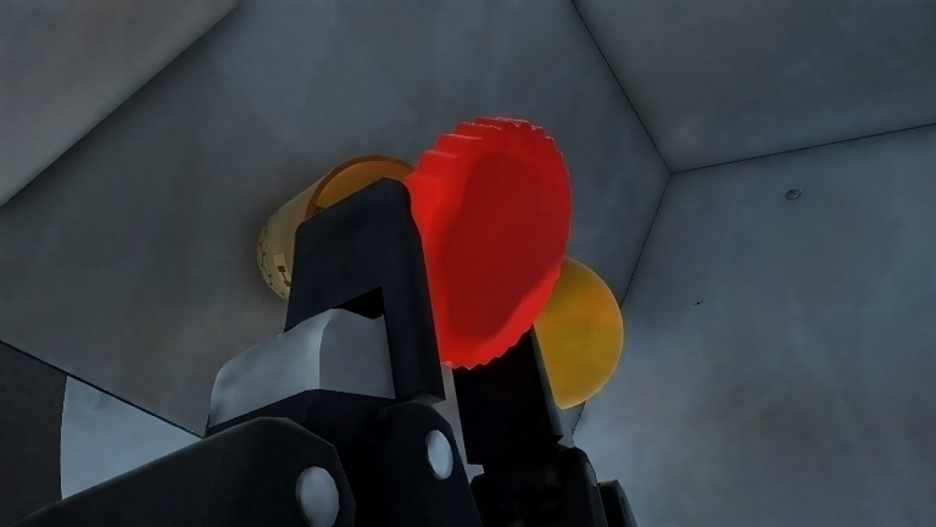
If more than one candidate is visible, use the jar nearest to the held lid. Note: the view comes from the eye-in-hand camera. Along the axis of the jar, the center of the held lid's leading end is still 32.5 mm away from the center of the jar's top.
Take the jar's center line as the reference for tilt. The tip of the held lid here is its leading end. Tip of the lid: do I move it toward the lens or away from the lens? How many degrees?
Away from the lens, 8°
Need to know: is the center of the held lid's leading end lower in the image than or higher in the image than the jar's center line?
Lower
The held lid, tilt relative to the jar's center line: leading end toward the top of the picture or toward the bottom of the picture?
Up
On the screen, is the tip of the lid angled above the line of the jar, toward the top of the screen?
Yes
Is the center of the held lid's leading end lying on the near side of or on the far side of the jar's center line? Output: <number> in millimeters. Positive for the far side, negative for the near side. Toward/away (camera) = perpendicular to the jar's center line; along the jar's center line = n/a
2
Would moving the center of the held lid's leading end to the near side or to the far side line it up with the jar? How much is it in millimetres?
Near side, 2 mm
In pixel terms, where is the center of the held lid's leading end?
[476, 242]
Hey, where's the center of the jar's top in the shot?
[389, 241]
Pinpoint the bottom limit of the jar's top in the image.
[400, 327]
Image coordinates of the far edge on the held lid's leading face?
[543, 228]
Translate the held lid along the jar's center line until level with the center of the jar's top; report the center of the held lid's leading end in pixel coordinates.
[395, 251]
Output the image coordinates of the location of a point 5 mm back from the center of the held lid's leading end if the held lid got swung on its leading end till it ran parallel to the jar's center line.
[493, 240]
